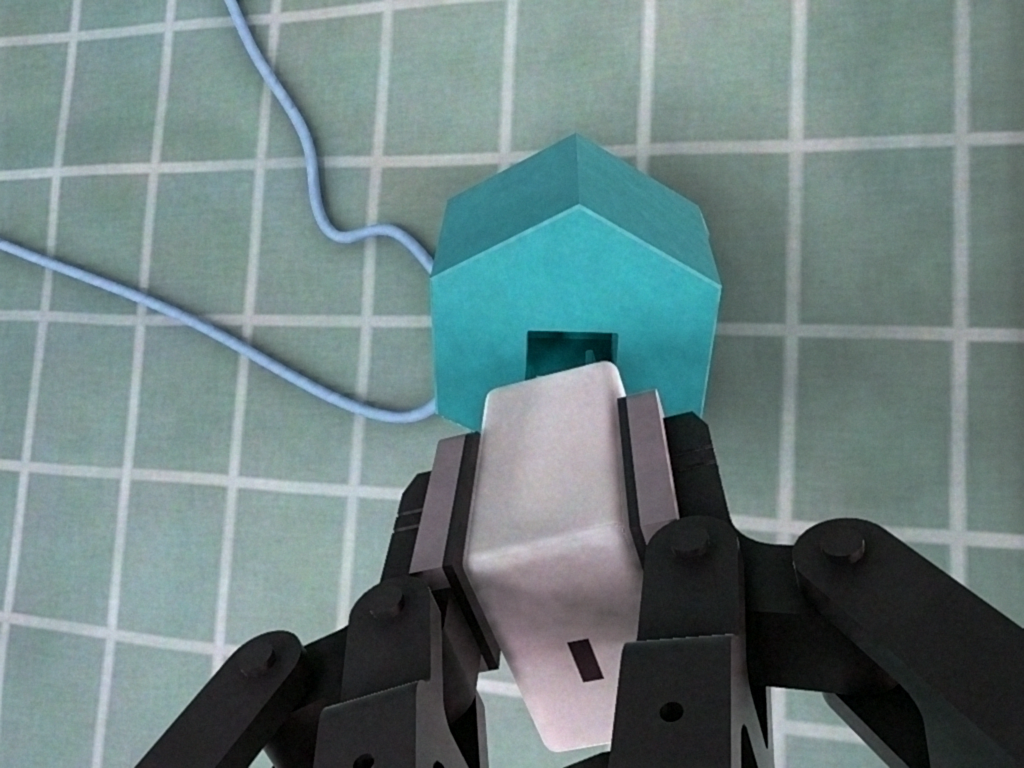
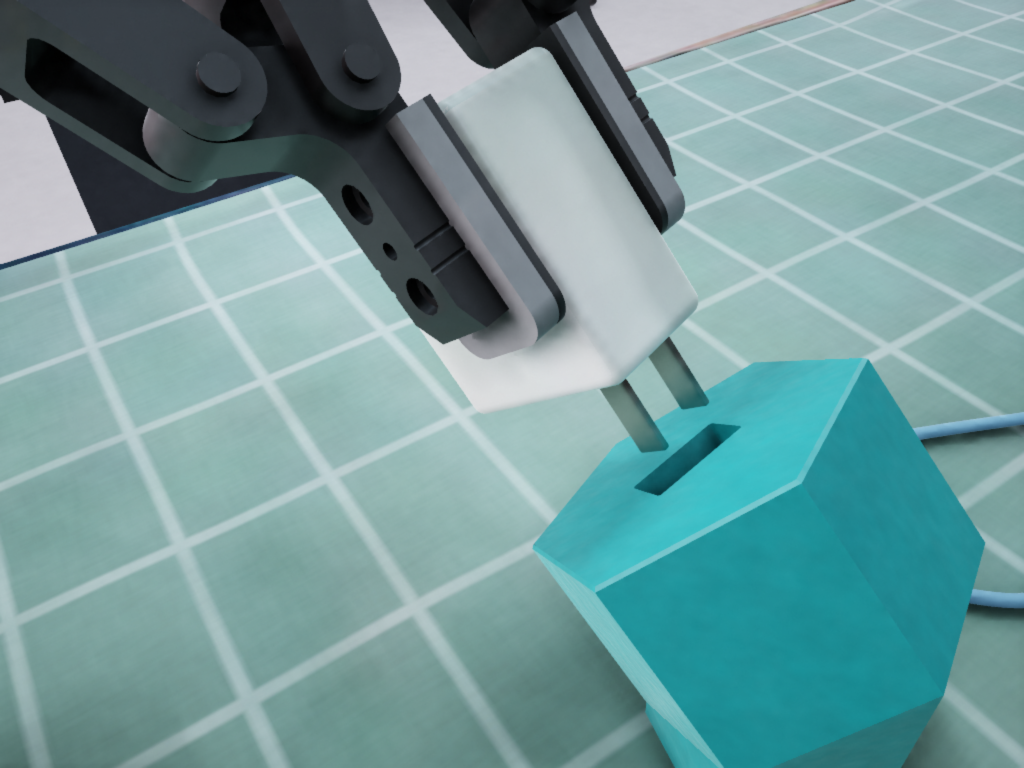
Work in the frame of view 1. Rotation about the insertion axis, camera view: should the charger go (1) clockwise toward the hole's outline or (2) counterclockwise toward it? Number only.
1

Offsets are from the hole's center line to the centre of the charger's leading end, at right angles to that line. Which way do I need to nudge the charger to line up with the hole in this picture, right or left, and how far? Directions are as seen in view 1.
Right, 1.8 mm

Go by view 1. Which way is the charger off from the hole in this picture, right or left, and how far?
Left, 1.8 mm

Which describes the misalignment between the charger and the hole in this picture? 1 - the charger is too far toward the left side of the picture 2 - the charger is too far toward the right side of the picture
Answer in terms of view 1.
1

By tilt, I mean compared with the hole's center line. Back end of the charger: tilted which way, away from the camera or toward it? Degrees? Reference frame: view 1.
Toward the camera, 3°

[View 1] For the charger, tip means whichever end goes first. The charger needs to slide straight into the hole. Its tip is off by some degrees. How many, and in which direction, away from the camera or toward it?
3 degrees, away from the camera.

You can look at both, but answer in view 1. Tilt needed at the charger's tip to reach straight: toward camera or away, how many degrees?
Toward, 3°
